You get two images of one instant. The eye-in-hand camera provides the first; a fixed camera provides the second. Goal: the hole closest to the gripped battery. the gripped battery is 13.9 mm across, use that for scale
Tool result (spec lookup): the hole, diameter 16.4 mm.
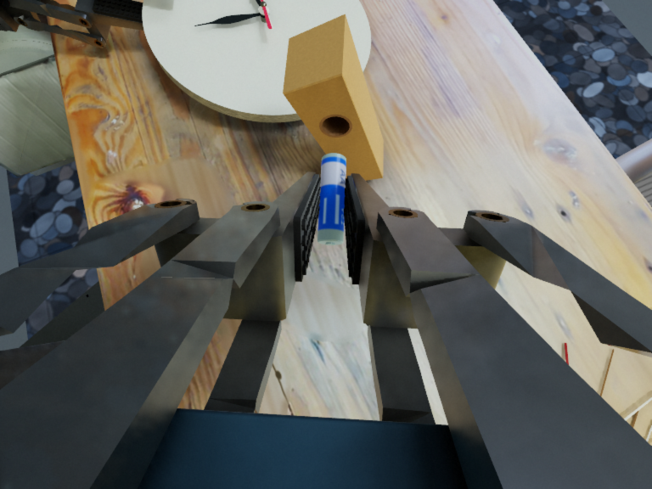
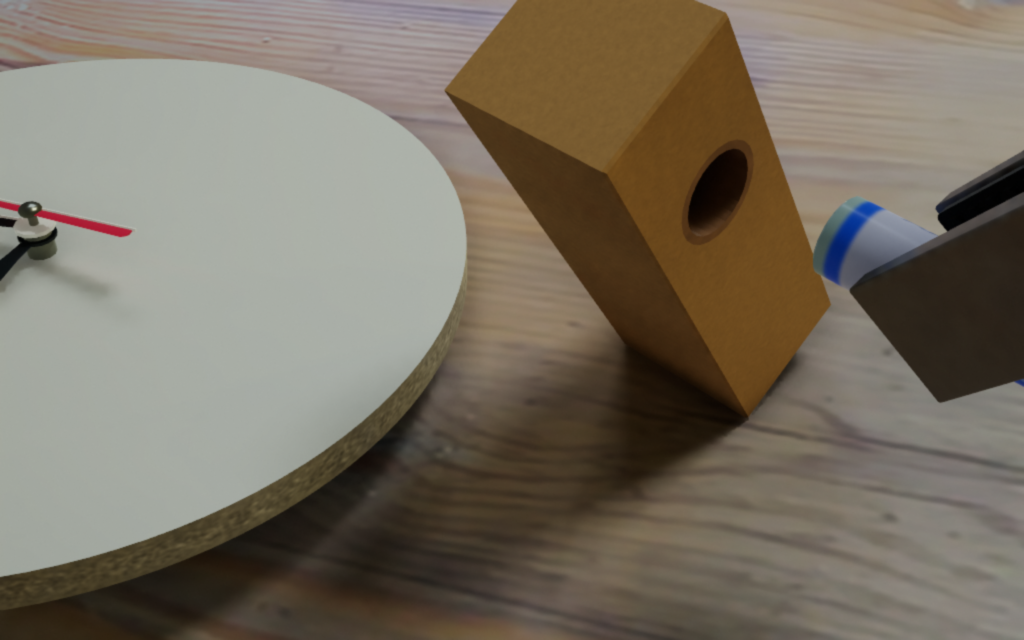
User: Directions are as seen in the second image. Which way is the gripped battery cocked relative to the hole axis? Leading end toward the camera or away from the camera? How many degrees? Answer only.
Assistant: Toward, 3°
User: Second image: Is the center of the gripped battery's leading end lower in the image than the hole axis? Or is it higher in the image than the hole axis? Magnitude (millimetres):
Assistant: Higher, 2.5 mm
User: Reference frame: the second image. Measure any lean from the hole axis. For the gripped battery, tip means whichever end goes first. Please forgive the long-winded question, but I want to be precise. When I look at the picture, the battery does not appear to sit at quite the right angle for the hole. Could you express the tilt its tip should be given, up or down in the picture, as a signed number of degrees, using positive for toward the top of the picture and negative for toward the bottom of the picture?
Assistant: -2°
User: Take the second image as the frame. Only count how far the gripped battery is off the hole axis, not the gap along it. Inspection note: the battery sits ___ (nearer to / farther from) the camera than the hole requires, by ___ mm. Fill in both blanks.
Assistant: Nearer to, 2.5 mm
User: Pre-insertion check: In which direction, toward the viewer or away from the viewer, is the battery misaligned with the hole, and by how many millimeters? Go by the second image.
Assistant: Toward the viewer, 2.5 mm
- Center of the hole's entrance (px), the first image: [335, 126]
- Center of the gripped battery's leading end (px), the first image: [334, 159]
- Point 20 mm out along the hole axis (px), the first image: [334, 156]
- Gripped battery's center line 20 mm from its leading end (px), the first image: [332, 192]
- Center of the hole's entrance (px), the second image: [718, 193]
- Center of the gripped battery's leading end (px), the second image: [836, 234]
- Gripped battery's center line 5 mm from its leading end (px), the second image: [862, 248]
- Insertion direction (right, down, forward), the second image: [-0.70, -0.45, 0.55]
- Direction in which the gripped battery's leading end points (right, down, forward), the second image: [-0.71, -0.48, 0.51]
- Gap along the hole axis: 23.9 mm
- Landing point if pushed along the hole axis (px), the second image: [718, 177]
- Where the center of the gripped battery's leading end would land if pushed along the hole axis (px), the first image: [336, 122]
